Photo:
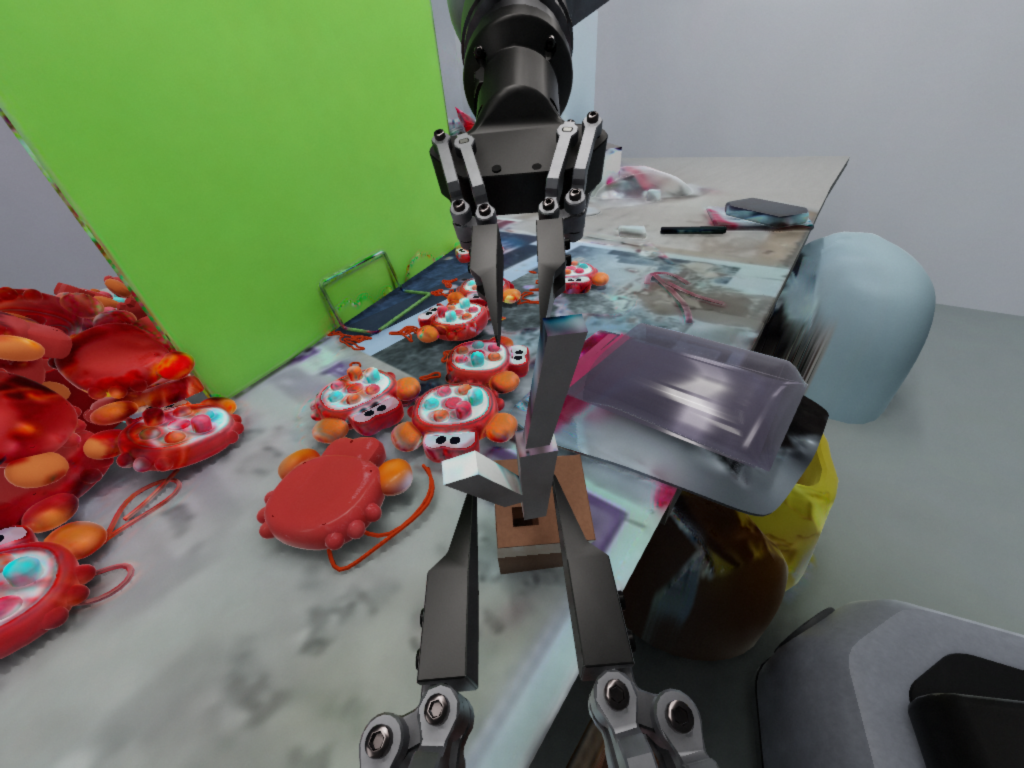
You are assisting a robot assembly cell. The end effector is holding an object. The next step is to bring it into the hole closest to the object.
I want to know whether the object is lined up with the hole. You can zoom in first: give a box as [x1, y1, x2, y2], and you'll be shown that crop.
[480, 460, 580, 560]
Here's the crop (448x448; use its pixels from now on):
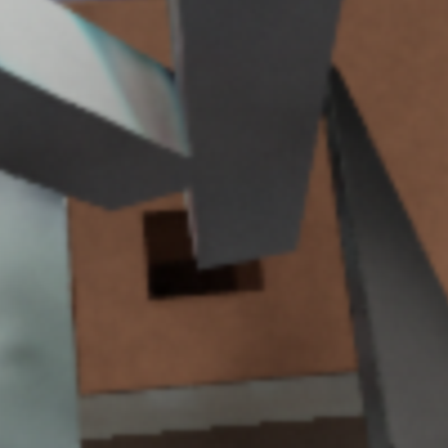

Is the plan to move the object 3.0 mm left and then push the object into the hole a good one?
Not yet. Swing the object's back end 3.1° right, pivoting on its leading end. Roll it 5.1° clockwise, as seen from its back end. Then make that move, and push it straight in.

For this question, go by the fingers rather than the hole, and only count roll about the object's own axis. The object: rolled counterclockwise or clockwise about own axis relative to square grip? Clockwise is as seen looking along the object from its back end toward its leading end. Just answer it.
Counterclockwise

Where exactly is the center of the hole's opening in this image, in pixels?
[202, 250]

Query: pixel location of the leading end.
[239, 223]

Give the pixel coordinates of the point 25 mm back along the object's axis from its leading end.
[246, 168]

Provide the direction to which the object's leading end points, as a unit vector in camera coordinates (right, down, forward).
[0.02, 0.51, 0.86]

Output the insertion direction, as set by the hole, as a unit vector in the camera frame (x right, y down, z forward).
[-0.03, 0.50, 0.86]

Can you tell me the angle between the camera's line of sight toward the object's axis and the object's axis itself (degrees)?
12.1

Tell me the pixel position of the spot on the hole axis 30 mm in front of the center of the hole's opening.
[220, 194]

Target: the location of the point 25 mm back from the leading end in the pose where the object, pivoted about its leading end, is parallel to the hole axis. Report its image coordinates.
[260, 170]

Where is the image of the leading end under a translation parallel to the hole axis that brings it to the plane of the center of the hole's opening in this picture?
[227, 256]
